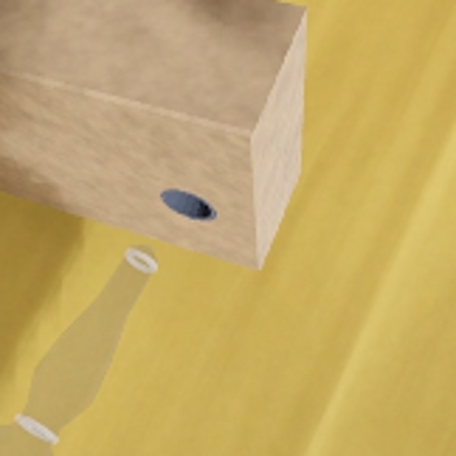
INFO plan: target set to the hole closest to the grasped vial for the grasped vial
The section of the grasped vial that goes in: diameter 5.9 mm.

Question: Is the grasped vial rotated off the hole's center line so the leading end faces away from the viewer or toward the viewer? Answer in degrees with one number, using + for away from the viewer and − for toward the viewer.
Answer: 2
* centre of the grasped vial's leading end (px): (151, 244)
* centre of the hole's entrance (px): (188, 205)
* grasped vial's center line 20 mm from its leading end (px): (80, 357)
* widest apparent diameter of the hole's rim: 49 px
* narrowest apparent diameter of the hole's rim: 19 px
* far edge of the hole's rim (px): (184, 214)
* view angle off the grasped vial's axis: 68°
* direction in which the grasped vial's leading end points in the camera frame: [0.52, -0.83, 0.22]
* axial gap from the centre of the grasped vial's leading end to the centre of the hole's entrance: 8 mm
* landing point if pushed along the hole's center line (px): (172, 196)
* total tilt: 8°
